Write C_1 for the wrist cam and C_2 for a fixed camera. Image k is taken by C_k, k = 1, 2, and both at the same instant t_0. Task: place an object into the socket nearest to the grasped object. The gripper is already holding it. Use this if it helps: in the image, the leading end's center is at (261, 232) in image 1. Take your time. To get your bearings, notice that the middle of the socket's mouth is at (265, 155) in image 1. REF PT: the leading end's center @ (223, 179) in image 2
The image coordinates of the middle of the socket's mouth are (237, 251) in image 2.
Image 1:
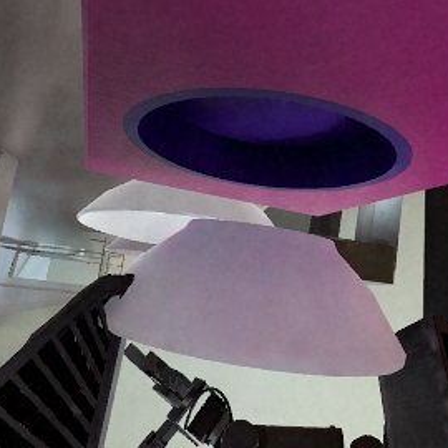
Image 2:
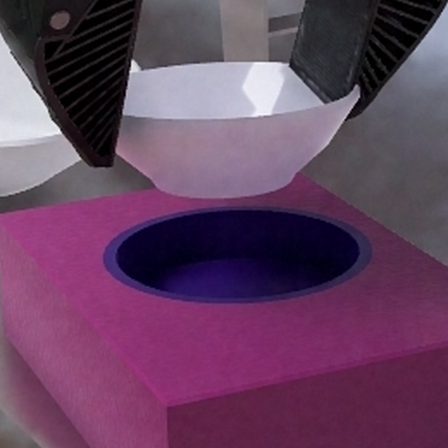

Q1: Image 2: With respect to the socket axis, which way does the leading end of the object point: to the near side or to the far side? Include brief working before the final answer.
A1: If it were straight, the object would be seen about 71° from end-on
It's seen about 75° from end-on
Its tail end leans 75 - 71 = 4° to the far side, so its leading end points to the near side
Answer: Near side

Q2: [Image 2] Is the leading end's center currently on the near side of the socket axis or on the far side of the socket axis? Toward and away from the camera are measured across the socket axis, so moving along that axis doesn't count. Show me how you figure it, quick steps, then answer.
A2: Image 2: leading end at (223, 179), socket at (237, 251)
Image 1: leading end at (261, 232), socket at (265, 155)
Let g be the gap along the axis, d the offset away from image 2's camera, and s the offset to the right in image 2
s ≈ -3.0 mm
In image 2 it looks 18.4 mm out along the axis: 0.93 g + 0.36 d = 18.4
In image 1 it looks 1.3 mm across the axis (right is positive): -0.69 d - 0.72 s = 1.3
Solving: g = 19.3 mm, d = 1.2 mm
Answer: Far side

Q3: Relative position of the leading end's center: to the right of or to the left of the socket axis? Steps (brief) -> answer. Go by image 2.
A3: Leading end at (223, 179), socket at (237, 251)
Gap along the axis ≈ 19.2 mm
Pushed straight in, it lands at (225, 249)
Its miss has a component of 11.5 px left
Scale that way ≈ 3.85 px/mm
Offset = 11.5 / 3.85 = 3.0 mm
Answer: Left
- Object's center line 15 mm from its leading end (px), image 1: (252, 294)
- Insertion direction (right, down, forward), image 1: [0.12, -0.96, 0.26]
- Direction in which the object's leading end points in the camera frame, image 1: [0.15, -0.97, 0.21]
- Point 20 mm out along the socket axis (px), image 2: (235, 177)
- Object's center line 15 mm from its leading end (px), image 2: (221, 122)
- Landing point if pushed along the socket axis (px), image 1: (269, 159)
